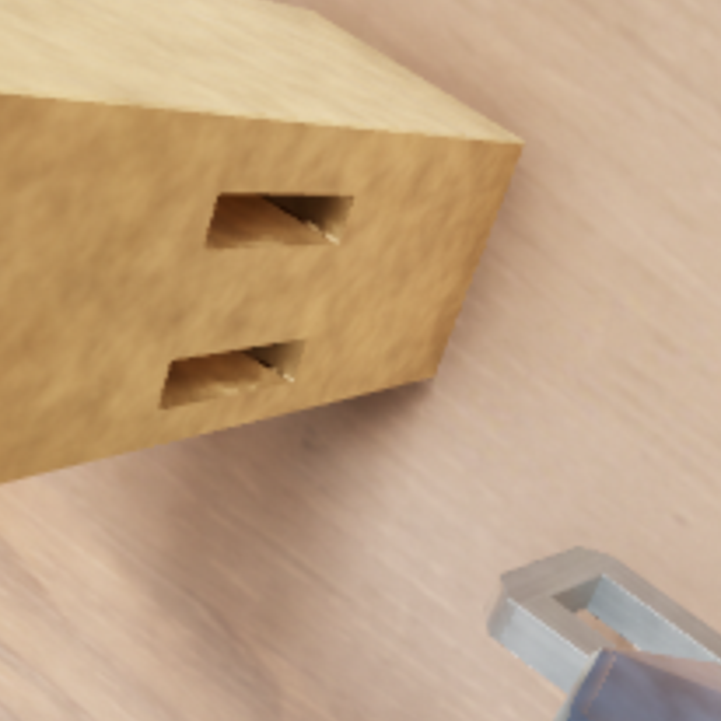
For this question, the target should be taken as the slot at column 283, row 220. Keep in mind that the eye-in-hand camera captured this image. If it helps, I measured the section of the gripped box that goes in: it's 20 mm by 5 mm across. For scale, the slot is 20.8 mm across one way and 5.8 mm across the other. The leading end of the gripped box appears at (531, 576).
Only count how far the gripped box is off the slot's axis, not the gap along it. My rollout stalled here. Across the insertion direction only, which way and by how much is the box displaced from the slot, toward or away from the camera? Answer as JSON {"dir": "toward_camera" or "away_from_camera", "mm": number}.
{"dir": "away_from_camera", "mm": 5.3}

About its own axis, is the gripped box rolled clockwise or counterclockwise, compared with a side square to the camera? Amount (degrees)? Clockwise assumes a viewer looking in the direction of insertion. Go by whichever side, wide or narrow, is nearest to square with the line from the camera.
Counterclockwise, 31 degrees

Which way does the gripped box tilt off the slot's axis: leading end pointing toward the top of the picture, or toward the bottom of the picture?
Up

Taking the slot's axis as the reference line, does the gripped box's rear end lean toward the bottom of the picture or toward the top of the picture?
Down

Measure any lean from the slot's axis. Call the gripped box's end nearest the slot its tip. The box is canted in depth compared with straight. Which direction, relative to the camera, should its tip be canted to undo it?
Toward the camera

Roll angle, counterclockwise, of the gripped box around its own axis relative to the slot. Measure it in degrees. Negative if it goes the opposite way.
0

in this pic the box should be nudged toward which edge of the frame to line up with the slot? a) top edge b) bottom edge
a

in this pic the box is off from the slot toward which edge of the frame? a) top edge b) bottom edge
b

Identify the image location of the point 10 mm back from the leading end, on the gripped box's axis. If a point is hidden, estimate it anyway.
(606, 631)

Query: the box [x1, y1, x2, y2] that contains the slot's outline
[201, 193, 355, 250]

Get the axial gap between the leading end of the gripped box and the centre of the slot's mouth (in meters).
0.0385 m

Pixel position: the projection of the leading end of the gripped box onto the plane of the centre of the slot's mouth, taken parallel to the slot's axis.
(216, 382)
